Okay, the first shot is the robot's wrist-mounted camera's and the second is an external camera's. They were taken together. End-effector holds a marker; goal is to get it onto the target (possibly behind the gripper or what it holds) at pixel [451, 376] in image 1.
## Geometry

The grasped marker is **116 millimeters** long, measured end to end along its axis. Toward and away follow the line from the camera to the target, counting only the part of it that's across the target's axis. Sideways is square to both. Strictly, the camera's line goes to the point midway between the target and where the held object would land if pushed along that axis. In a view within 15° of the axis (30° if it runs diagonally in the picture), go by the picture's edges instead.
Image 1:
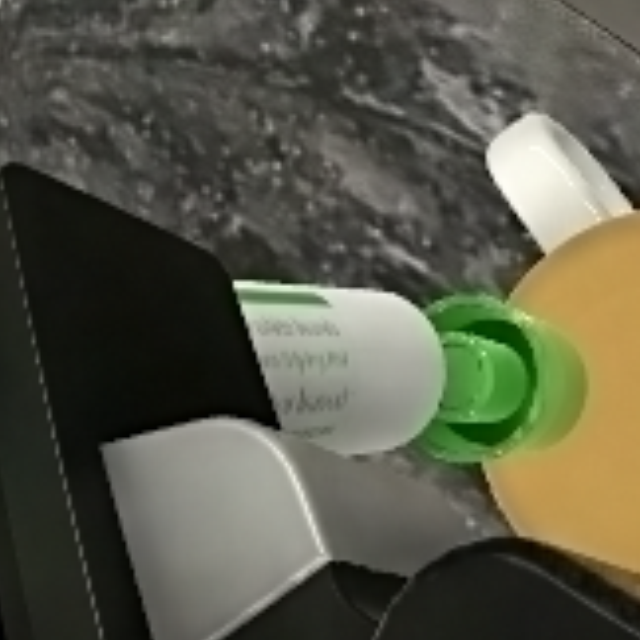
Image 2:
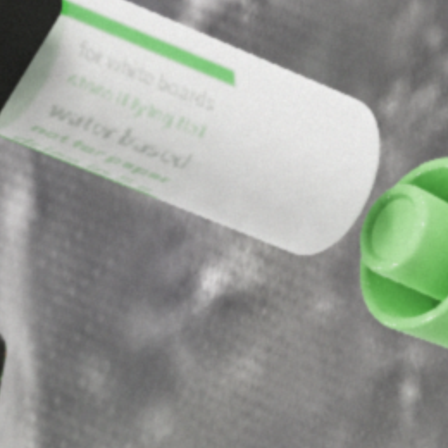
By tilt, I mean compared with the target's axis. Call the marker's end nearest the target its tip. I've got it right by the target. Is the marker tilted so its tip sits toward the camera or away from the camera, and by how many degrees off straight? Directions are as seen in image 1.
Tip toward the camera, 5°

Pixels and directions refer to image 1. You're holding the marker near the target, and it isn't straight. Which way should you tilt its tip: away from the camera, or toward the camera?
away

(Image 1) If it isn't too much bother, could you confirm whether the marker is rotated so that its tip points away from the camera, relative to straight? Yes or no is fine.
No

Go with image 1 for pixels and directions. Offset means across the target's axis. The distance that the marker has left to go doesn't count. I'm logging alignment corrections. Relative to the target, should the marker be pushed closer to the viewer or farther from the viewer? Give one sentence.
It should be pushed closer to the viewer.

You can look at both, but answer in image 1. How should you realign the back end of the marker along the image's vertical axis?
Tilt it up
